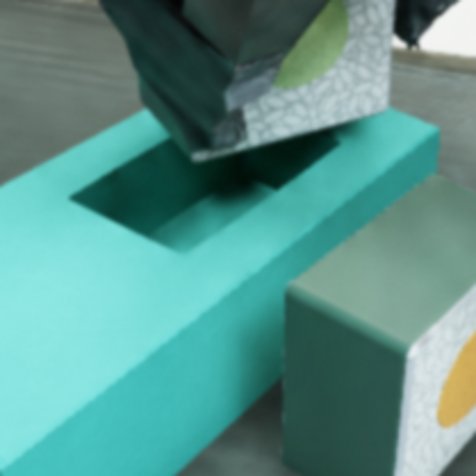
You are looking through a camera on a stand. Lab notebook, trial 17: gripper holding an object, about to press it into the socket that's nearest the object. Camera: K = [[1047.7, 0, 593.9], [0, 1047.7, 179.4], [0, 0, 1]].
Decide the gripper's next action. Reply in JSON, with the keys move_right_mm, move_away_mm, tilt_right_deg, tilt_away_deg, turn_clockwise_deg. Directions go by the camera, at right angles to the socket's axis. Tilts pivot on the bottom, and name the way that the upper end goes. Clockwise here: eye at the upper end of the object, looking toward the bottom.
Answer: {"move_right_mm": -9.3, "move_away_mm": -10.8, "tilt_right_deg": -1, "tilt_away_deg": 0, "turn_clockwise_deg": -23}
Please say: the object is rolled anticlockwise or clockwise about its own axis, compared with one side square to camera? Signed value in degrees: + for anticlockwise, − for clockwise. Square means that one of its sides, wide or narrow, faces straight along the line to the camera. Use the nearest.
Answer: 27
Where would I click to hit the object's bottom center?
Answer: (268, 108)
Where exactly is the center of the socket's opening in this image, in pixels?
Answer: (213, 168)
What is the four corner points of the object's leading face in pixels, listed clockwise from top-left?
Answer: (139, 104), (331, 61), (390, 113), (192, 166)
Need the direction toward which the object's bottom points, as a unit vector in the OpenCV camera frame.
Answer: [-0.17, 0.81, 0.56]
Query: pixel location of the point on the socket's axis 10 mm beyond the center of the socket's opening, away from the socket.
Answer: (211, 118)
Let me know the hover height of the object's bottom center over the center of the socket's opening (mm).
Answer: 5.0
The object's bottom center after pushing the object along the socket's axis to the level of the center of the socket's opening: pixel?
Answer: (268, 132)
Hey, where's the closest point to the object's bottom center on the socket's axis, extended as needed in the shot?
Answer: (212, 144)
